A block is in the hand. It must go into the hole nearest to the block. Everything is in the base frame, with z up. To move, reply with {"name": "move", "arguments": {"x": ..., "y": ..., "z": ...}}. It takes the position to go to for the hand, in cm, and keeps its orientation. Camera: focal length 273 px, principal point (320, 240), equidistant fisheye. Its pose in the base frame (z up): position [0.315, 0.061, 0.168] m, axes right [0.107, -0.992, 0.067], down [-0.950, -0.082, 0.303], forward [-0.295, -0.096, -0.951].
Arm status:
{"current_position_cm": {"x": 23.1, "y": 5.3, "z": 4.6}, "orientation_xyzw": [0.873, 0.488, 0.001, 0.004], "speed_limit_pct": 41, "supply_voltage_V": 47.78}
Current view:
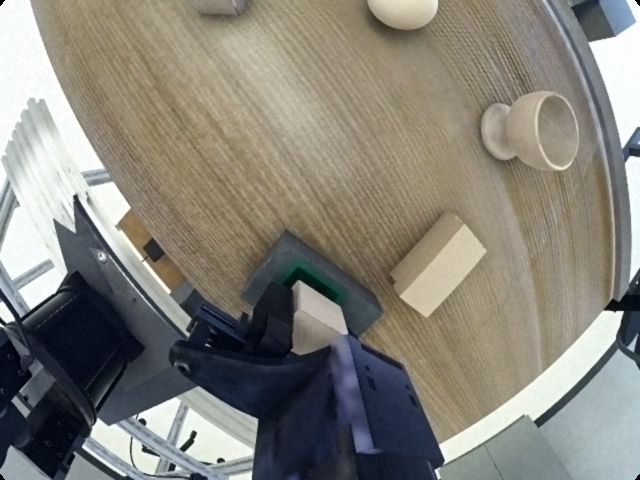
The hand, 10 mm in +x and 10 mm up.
{"name": "move", "arguments": {"x": 24.1, "y": 5.3, "z": 5.6}}
